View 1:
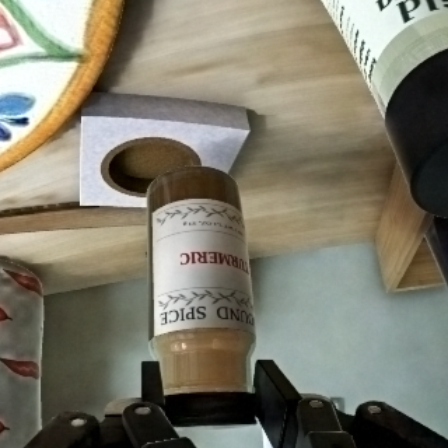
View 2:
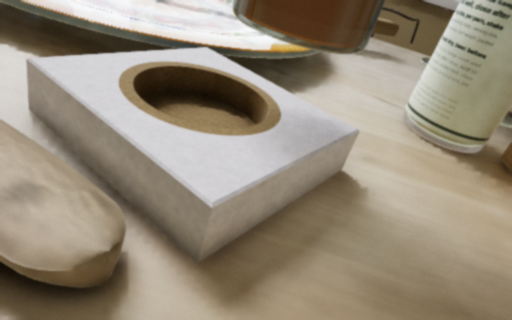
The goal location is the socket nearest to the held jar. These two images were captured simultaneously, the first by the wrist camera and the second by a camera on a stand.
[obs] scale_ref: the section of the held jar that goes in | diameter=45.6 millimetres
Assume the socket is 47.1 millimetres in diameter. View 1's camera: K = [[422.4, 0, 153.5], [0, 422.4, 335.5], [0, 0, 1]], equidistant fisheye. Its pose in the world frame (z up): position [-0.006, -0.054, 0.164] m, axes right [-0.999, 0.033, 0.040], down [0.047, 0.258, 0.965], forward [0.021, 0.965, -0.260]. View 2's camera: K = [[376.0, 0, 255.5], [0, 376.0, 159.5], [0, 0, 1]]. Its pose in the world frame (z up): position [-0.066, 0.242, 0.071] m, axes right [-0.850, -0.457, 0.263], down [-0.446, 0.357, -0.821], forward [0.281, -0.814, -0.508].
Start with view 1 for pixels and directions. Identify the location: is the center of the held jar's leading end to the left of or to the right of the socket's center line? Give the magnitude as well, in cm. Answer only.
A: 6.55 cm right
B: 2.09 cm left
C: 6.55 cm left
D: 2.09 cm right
D
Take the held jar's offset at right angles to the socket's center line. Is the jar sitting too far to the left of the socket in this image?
No
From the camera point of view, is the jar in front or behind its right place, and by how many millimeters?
In front, 15.9 mm
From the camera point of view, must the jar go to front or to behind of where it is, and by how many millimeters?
To behind, 15.9 mm
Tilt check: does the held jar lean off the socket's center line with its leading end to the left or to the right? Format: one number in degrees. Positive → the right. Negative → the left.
1.3
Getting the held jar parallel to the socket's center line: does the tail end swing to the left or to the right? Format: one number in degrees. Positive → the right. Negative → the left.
1.3
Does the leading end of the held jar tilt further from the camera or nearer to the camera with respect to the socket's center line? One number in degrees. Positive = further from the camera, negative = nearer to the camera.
0.0
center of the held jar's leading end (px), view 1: [192, 191]
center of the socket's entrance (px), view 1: [151, 170]
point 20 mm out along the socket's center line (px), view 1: [152, 199]
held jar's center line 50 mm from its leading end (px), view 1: [199, 285]
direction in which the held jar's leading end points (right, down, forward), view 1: [-0.02, -0.97, 0.26]
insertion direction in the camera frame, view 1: [-0.04, -0.96, 0.26]
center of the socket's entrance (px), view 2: [204, 93]
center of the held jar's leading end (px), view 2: [297, 32]
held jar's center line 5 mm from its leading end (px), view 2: [302, 16]
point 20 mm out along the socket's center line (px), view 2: [216, 36]
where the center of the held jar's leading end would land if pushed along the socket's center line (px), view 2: [274, 105]
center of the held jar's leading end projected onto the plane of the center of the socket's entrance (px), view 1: [188, 149]
